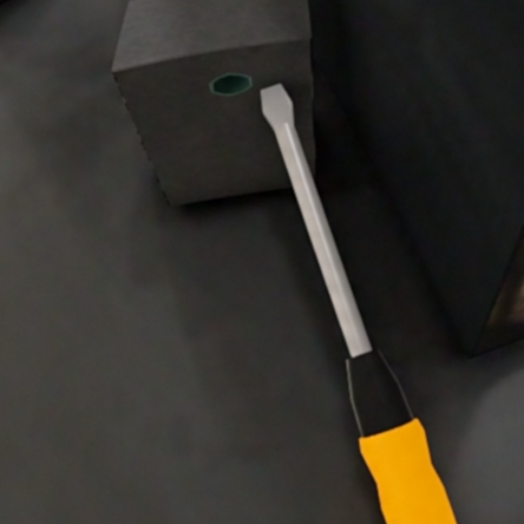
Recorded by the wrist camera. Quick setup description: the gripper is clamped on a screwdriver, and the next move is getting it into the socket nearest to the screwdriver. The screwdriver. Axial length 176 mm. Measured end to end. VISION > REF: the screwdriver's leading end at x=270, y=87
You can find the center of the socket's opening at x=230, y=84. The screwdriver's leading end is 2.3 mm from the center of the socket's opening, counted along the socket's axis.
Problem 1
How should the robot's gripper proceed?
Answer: Swing the screwdriver's back end 13 deg to the left and 14 deg toward the viewer, pivoting on its leading end. Move the screwdriver 10.1 mm to the left. Then guide it straight in.
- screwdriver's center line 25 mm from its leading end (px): x=298, y=168
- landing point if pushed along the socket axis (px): x=270, y=82
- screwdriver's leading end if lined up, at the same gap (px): x=230, y=90
